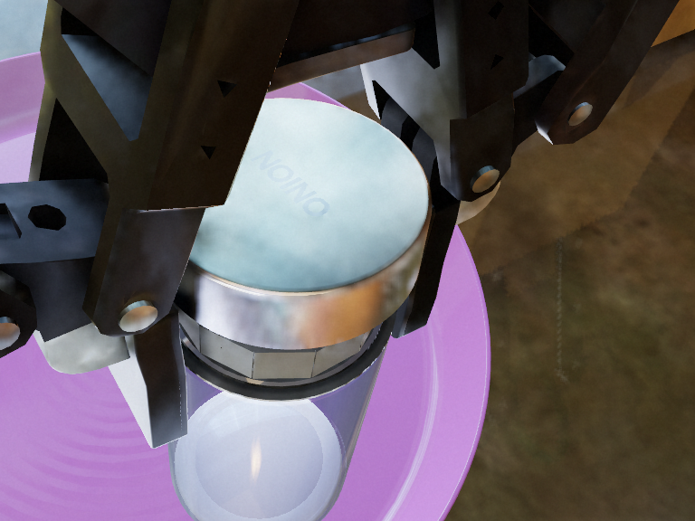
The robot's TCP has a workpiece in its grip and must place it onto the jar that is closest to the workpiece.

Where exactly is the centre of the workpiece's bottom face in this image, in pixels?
[288, 241]
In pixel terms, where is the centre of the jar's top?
[281, 257]
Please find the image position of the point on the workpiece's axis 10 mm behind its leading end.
[290, 197]
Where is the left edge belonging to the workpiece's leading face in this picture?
[153, 230]
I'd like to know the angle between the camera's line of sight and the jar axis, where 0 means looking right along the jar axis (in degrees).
35 degrees
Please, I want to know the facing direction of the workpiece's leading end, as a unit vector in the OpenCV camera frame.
[-0.09, 0.66, 0.74]
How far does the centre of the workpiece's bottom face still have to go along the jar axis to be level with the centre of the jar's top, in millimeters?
6.5 mm
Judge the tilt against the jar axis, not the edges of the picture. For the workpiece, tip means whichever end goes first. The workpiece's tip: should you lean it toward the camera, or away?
away
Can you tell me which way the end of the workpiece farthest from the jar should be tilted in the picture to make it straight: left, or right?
Right
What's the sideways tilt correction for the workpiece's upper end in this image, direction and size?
Right, 2°
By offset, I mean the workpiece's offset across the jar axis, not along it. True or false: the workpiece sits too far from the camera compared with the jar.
False
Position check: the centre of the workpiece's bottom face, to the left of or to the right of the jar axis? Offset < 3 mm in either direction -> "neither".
neither
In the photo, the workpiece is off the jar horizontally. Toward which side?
The right side
